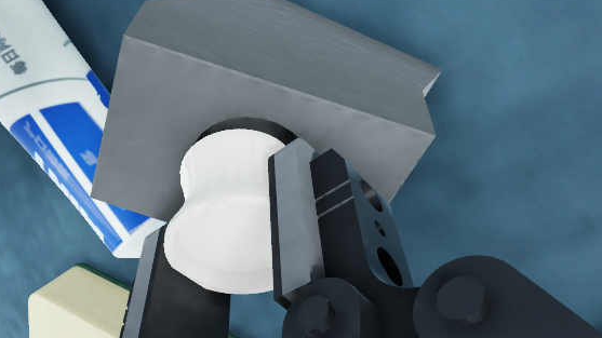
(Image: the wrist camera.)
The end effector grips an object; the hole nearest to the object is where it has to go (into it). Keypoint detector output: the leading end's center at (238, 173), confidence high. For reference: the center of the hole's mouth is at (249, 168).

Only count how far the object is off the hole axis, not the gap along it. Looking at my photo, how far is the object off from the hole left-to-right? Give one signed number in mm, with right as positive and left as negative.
-2 mm
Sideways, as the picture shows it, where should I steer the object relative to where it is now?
Further right
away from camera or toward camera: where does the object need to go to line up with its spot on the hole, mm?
away from camera, 1 mm
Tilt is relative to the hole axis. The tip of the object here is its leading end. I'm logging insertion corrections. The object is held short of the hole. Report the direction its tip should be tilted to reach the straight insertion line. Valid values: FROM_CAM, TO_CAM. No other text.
FROM_CAM
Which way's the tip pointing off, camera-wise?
Toward the camera.
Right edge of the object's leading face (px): (296, 177)
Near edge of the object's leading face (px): (245, 128)
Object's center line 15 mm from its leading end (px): (239, 223)
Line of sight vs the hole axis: 38°
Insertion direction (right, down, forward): [0.19, -0.58, 0.79]
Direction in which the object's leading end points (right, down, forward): [0.06, -0.66, 0.75]
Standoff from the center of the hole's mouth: 3 mm
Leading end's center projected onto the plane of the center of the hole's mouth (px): (239, 164)
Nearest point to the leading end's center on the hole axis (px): (248, 177)
